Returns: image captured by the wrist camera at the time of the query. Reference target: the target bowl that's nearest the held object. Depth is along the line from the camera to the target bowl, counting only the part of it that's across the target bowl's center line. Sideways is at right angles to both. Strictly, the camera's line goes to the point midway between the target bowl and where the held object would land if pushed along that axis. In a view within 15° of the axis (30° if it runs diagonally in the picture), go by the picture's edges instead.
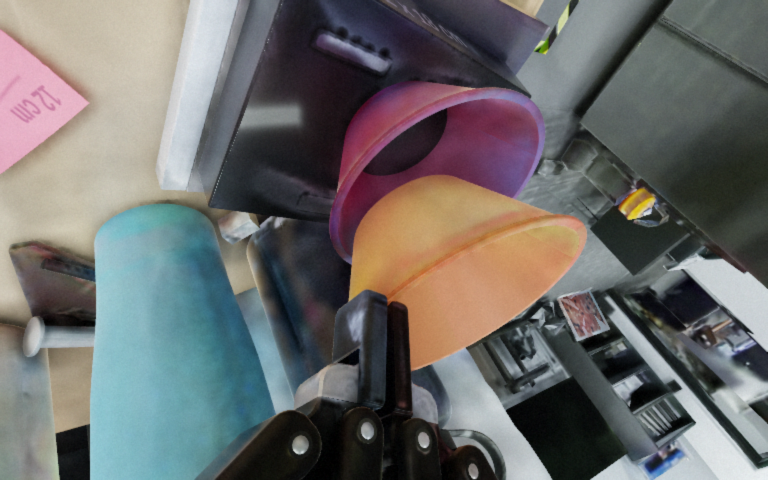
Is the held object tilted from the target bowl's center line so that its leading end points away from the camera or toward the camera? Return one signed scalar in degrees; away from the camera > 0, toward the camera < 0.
-1
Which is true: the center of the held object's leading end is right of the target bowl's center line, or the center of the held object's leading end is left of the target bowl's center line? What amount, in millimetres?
left, 19.7 mm
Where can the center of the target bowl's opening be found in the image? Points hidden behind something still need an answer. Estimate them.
(442, 197)
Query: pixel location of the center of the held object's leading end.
(410, 219)
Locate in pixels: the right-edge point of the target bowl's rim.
(537, 132)
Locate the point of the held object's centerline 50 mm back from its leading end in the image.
(460, 299)
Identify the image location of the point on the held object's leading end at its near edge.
(387, 190)
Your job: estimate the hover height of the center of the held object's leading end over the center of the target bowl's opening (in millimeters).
1.1 mm
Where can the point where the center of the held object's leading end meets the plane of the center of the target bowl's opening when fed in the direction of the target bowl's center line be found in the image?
(409, 217)
